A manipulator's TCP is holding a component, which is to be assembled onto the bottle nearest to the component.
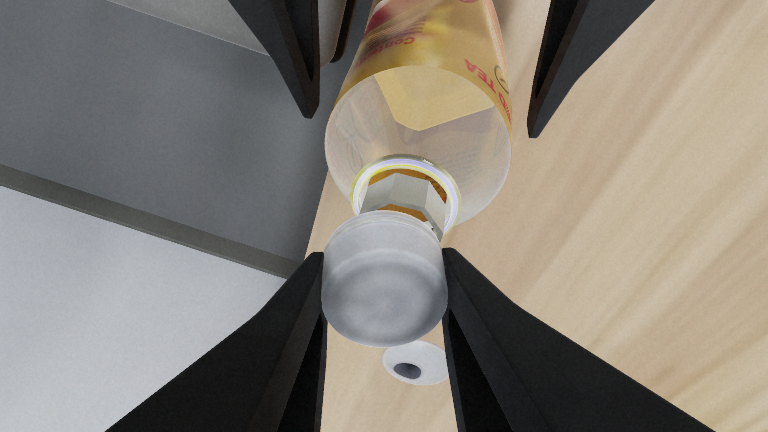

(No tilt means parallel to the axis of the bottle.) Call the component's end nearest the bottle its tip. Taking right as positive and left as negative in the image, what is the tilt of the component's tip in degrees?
-10°
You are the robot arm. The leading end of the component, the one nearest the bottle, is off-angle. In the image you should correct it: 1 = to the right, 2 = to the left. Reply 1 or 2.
1
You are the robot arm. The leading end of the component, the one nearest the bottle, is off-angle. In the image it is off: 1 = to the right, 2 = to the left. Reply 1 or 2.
2
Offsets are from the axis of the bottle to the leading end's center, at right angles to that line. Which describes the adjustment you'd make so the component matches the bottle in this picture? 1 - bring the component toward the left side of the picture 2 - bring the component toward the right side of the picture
2
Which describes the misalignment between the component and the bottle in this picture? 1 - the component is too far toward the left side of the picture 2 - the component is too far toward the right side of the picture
1
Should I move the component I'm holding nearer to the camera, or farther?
I should move it nearer.
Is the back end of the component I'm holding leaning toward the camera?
Yes.
